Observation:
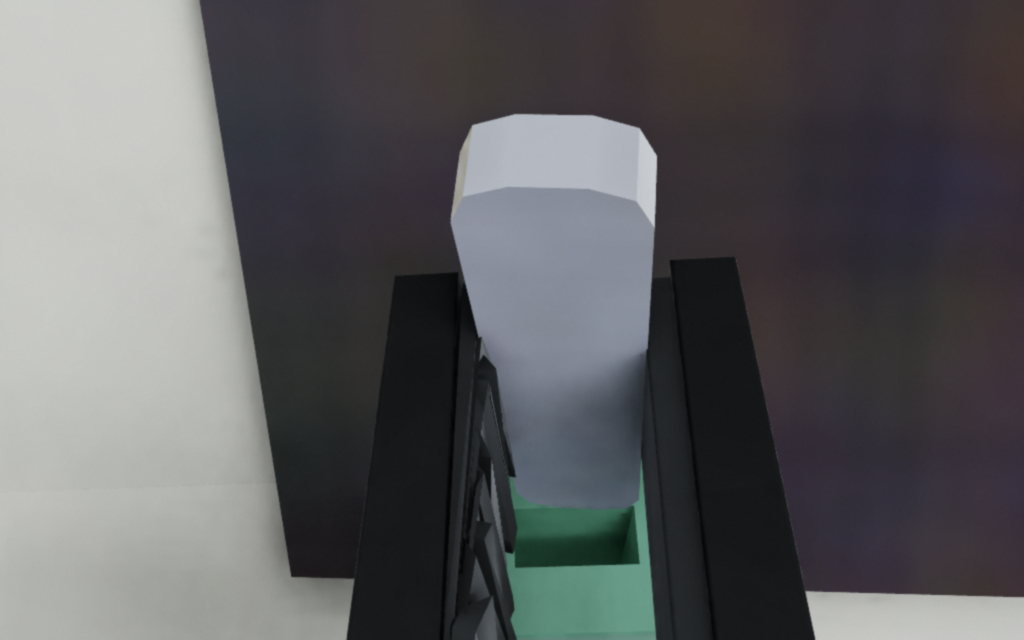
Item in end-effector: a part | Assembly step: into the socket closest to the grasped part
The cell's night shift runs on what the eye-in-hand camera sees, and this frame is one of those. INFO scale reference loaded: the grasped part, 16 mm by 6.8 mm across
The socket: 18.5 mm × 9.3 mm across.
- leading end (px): (580, 484)
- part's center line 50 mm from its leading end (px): (564, 309)
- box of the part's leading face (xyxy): [530, 458, 629, 511]
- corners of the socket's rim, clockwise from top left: (513, 509), (634, 505), (639, 564), (515, 567)
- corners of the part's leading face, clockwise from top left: (534, 458), (629, 463), (627, 511), (530, 505)
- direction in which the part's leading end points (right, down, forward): [0.08, 0.47, 0.88]
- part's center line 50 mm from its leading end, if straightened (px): (605, 274)
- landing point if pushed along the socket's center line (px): (574, 533)

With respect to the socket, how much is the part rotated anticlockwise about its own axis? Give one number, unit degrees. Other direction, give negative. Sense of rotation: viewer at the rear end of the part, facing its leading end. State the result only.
-7

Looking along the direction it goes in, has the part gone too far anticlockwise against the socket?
No

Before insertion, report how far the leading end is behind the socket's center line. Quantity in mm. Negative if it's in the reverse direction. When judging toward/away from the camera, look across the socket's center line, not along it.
0.4

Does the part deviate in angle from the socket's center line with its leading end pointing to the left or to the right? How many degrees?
right, 4°

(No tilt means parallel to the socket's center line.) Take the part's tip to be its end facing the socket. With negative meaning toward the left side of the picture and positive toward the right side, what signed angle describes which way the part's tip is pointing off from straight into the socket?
+4°

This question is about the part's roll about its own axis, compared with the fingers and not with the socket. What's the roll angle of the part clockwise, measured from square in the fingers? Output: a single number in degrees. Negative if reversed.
6

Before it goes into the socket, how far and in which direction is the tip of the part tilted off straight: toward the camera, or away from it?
5° away from the camera

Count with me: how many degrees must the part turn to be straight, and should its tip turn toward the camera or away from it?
5 degrees, toward the camera.

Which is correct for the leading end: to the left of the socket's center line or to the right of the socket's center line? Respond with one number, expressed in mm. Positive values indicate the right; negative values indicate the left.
-0.3
